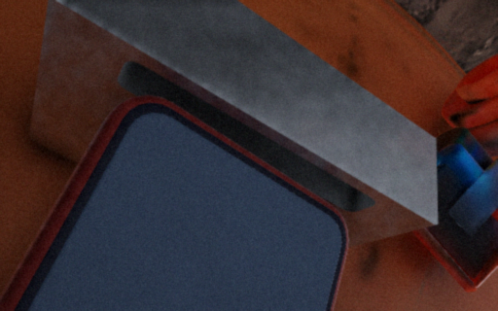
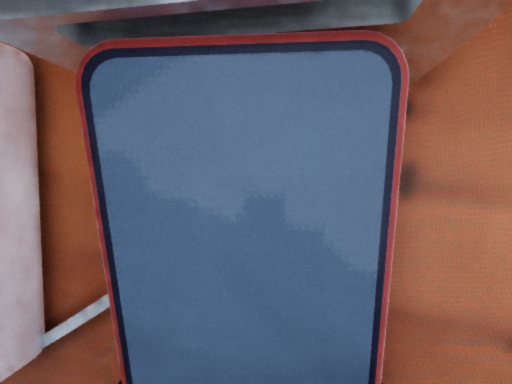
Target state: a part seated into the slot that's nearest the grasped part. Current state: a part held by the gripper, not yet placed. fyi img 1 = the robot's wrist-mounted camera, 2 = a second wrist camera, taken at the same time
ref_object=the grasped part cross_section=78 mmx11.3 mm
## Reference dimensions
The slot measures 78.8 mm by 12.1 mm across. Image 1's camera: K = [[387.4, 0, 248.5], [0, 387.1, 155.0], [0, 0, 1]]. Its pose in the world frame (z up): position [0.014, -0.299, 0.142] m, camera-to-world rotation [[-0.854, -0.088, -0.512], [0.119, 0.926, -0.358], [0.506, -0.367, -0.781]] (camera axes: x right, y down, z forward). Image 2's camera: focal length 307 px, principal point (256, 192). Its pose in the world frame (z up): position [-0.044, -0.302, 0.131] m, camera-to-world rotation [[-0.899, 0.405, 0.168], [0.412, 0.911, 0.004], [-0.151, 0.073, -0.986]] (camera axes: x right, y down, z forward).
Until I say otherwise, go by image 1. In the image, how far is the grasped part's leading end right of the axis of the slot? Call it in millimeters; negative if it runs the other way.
-0.3

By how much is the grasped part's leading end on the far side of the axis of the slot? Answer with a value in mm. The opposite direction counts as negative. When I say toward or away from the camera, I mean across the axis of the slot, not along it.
+5.3

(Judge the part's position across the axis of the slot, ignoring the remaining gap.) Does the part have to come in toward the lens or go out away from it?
in

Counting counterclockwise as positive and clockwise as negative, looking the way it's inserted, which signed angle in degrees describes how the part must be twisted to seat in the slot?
7°

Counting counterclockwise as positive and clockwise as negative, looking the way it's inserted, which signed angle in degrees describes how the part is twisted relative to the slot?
-7°

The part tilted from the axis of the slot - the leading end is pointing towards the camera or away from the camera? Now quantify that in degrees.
9° towards

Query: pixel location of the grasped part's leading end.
(253, 160)

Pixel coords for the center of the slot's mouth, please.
(257, 147)

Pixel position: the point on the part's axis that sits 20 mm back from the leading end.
(227, 226)

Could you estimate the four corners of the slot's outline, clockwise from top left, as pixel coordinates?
(127, 56), (380, 203), (351, 213), (114, 83)

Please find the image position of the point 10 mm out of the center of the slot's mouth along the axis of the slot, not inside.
(248, 179)

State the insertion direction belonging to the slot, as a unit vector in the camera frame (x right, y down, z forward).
[0.24, -0.81, 0.54]

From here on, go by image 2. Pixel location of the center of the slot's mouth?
(225, 24)

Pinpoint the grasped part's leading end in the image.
(238, 37)

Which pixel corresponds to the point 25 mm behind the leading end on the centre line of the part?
(241, 144)

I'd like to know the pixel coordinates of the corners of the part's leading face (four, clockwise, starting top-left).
(88, 37), (390, 26), (374, 37), (110, 46)

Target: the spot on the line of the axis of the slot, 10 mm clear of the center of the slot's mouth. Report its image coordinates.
(225, 70)

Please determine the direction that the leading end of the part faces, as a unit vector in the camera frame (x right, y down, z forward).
[-0.02, -0.97, -0.24]

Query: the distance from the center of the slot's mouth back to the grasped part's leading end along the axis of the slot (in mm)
0.9

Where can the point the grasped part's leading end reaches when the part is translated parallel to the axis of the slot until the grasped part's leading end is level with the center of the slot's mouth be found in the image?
(238, 33)

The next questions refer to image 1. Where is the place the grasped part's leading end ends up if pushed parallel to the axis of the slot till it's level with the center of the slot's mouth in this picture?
(253, 157)

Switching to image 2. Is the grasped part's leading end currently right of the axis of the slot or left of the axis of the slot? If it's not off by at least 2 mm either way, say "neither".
right

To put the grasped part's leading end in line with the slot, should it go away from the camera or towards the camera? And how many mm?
4.5 mm towards

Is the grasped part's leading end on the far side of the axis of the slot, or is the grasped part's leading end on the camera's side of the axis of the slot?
far side

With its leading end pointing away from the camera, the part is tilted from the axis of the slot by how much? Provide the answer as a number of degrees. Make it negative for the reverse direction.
-10

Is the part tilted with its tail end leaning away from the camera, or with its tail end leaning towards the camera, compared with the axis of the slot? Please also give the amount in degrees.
10° away
